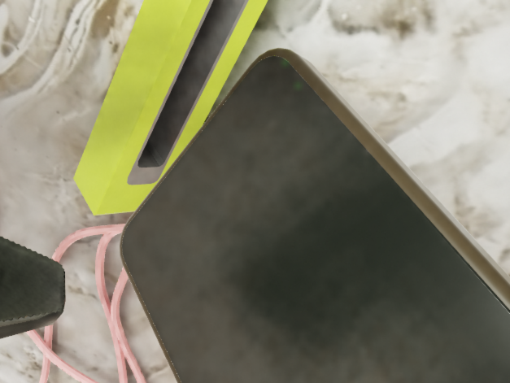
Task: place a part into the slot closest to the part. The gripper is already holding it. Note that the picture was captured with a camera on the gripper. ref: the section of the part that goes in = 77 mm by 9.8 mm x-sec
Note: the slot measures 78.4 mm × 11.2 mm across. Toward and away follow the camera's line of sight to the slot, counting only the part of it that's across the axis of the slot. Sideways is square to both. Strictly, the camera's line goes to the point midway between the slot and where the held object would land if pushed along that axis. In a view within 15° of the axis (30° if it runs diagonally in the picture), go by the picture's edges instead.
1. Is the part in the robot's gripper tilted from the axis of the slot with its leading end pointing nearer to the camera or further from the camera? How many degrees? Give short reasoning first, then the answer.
Leading end at (196, 147)
50 mm back along its center line: (287, 288)
If it were straight, that would be at (298, 287)
The difference has a component of 5.8 px nearer to the camera
At about 1.46 px/mm, that's 5.8 / 1.46 = 4.0 mm
Its tail end leans asin(4.0 / 50) = 5° that way, so its leading end points further from the camera
=> Further, 5°
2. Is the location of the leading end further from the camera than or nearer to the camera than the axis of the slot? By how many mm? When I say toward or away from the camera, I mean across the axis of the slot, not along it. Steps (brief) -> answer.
Leading end at (196, 147), slot at (194, 74)
Gap along the axis ≈ 28.0 mm
Pushed straight in, it lands at (151, 85)
Its miss has a component of 17.1 px nearer to the camera
Scale that way ≈ 2.26 px/mm
Offset = 17.1 / 2.26 = 7.6 mm
=> Nearer, 7.6 mm
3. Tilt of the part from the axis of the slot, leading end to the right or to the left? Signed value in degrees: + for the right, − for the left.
2
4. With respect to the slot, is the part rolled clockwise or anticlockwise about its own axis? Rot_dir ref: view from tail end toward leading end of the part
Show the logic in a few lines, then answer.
Across its leading end, its midline runs from (130, 229) to (272, 52)
Matched to the slot, that would run from (153, 230) to (249, 43)
So it's rolled about 14° clockwise
=> Clockwise
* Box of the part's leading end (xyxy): [117, 45, 283, 231]
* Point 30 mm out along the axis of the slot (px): (244, 137)
